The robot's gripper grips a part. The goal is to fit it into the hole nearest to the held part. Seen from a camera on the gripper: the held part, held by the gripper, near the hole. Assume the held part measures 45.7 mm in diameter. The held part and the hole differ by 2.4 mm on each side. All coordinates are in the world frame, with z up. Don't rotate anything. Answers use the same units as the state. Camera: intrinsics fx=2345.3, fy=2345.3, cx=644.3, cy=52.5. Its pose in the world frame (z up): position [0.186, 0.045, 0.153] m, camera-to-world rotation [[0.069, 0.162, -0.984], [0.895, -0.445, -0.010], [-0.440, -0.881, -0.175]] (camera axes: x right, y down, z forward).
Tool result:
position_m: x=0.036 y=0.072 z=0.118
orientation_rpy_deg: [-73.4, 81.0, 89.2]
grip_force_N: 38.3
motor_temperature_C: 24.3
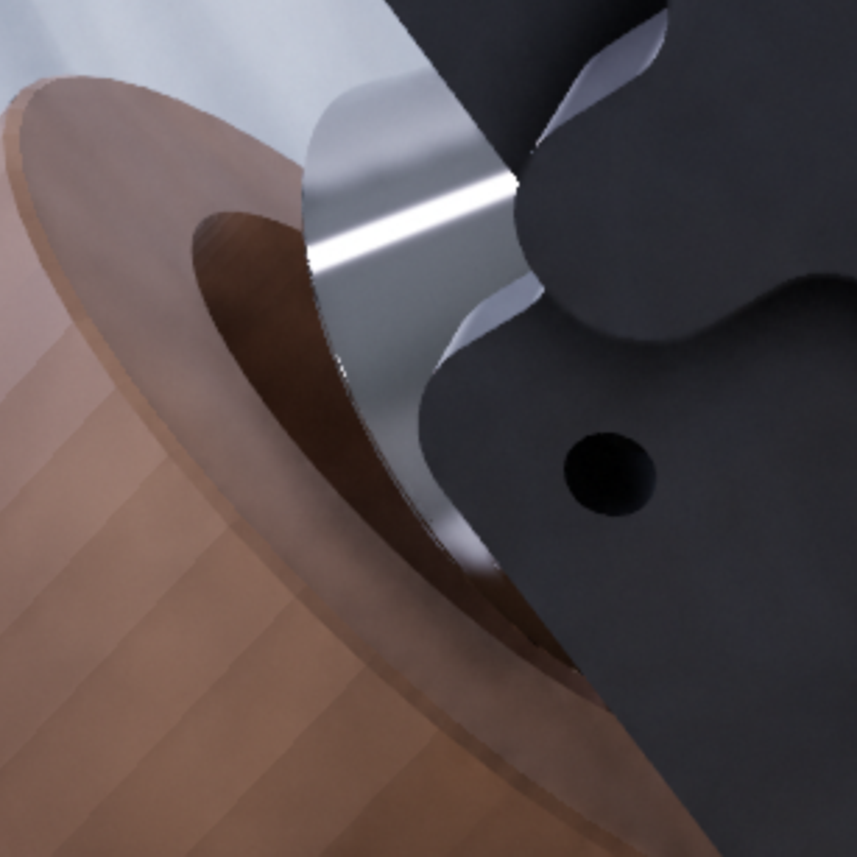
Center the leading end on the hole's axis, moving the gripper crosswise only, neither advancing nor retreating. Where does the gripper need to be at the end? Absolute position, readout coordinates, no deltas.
x=0.030 y=0.073 z=0.116
